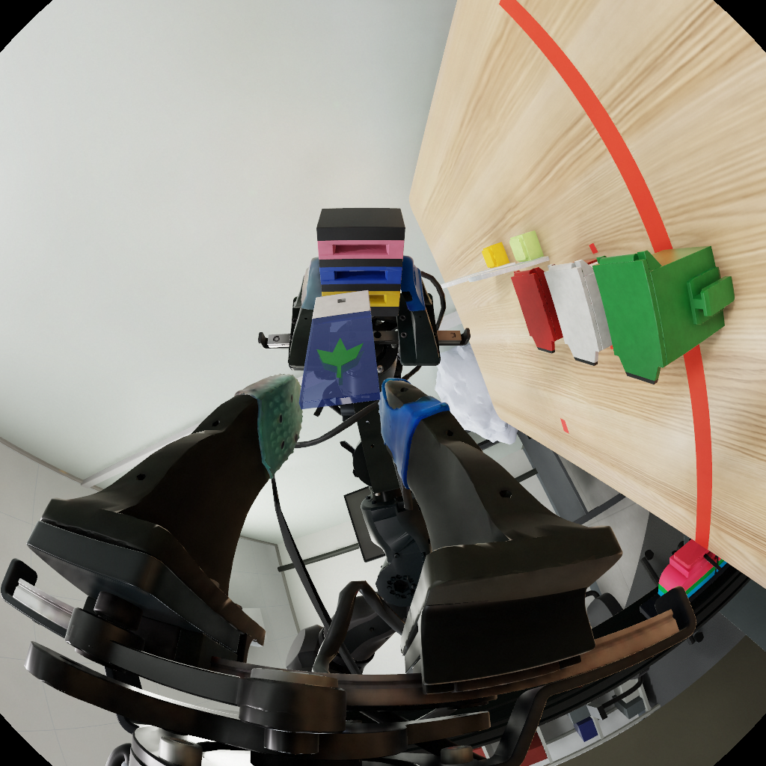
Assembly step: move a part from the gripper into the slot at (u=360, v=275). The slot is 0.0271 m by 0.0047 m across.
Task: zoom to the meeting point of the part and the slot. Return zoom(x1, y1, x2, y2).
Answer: zoom(230, 210, 500, 480)
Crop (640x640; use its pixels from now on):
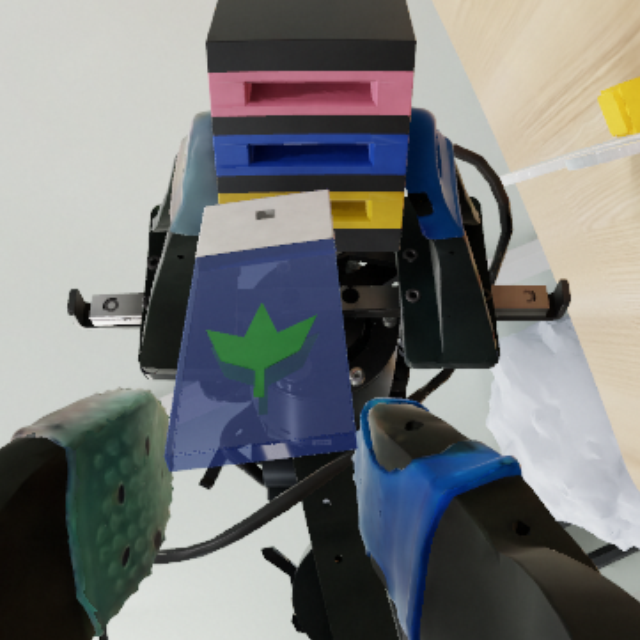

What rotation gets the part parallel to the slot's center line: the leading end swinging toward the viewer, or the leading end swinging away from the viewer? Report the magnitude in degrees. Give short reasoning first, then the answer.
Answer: If it were straight, the part would be seen about 36° from end-on
It's seen about 25° from end-on
Its back end leans 36 - 25 = 11° toward the viewer, so its leading end points away from the viewer
Final answer: Toward, 11°

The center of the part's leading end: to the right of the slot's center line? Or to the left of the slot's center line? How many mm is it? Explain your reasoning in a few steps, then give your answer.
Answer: Leading end at (267, 204), slot at (311, 154)
Gap along the axis ≈ 20.6 mm
Pushed straight in, it lands at (271, 152)
Its miss has a component of 39.5 px to the left
Scale that way ≈ 4.41 px/mm
Offset = 39.5 / 4.41 = 9.0 mm
Final answer: Left, 9.0 mm

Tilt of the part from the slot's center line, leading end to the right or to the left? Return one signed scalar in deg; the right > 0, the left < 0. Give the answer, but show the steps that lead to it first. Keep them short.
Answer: Leading end at (267, 204)
50 mm back along its center line: (262, 341)
If it were straight, that would be at (254, 383)
The difference has a component of 7.8 px to the right
At about 6.22 px/mm, that's 7.8 / 6.22 = 1.3 mm
Its back end leans asin(1.3 / 50) = 1° that way, so its leading end points to the left
Final answer: -1

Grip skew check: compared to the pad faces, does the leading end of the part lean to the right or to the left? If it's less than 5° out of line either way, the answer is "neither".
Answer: neither

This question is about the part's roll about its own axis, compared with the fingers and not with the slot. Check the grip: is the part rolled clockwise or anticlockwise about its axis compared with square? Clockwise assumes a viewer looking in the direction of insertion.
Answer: Anticlockwise

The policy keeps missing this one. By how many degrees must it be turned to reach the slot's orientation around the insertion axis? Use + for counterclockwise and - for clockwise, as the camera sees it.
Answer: -7°

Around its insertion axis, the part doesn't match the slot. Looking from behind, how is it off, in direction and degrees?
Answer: Counter-clockwise by 7°

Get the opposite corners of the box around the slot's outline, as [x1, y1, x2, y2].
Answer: [251, 144, 372, 164]

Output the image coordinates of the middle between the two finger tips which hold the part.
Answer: (268, 398)

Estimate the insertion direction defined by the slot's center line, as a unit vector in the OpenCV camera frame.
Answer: [-0.04, -0.76, 0.64]

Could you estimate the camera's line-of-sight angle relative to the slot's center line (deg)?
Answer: 32°

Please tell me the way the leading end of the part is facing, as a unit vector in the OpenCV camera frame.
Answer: [-0.08, -0.64, 0.77]

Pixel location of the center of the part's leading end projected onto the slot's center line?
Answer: (310, 206)
